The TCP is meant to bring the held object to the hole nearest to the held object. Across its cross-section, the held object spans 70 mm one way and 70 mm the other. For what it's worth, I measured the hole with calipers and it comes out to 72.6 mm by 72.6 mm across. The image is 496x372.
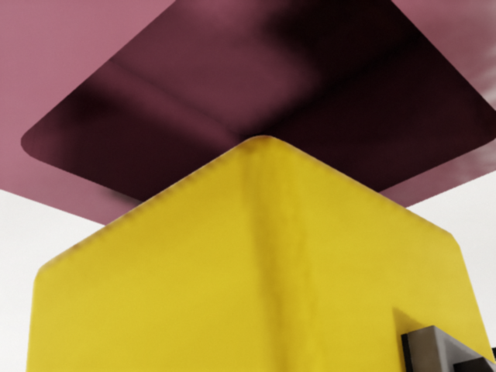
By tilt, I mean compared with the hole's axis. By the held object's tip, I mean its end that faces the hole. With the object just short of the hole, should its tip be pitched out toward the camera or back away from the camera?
Back away from the camera

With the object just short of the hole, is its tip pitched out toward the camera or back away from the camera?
Out toward the camera

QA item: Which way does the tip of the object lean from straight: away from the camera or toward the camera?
The tip leans 2° toward the camera.

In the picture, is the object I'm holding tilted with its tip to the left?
Yes

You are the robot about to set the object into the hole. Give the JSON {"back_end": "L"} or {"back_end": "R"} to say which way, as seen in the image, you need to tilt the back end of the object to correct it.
{"back_end": "L"}

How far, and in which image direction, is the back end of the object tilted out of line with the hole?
2° to the right

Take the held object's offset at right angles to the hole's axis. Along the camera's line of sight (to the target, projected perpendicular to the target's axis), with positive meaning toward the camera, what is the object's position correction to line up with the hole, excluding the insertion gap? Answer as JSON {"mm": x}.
{"mm": 22}

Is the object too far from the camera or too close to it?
Too far from the camera, by 22 mm.

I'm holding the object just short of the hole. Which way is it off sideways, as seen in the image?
Left.

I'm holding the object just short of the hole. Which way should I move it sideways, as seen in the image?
Right.
